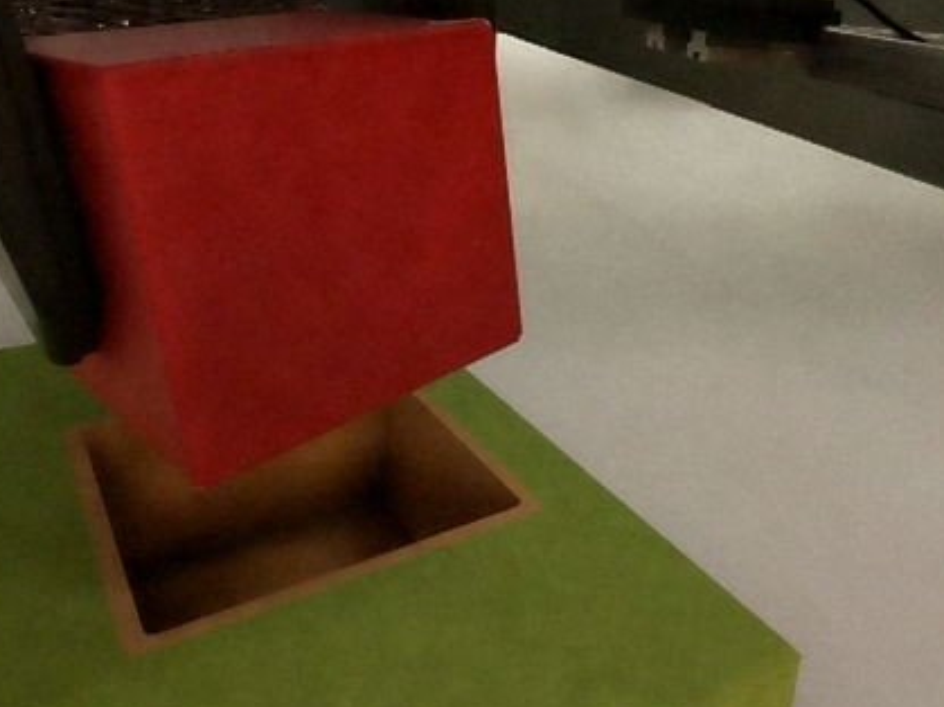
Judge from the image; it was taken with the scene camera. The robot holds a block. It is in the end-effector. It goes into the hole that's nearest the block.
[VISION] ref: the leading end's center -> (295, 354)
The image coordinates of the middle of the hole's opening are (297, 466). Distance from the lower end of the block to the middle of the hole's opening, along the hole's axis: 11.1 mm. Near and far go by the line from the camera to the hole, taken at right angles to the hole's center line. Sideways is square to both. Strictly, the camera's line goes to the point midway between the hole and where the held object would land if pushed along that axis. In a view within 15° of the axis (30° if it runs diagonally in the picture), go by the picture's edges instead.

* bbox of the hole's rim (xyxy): [80, 366, 524, 638]
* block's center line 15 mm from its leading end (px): (266, 194)
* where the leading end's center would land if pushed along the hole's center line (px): (295, 465)

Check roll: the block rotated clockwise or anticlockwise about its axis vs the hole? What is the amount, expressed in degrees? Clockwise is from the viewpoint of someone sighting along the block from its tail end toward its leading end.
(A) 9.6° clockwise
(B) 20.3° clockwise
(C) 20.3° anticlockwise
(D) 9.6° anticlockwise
D

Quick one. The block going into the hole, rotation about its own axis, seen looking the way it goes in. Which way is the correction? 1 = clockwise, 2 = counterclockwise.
1

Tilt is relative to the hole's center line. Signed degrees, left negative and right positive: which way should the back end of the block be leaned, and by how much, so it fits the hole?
+8.8°

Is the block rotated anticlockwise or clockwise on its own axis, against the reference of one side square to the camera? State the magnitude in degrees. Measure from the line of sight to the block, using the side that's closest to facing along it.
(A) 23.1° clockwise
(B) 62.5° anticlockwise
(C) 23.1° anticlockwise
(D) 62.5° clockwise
C
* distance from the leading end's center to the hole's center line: 0.3 mm
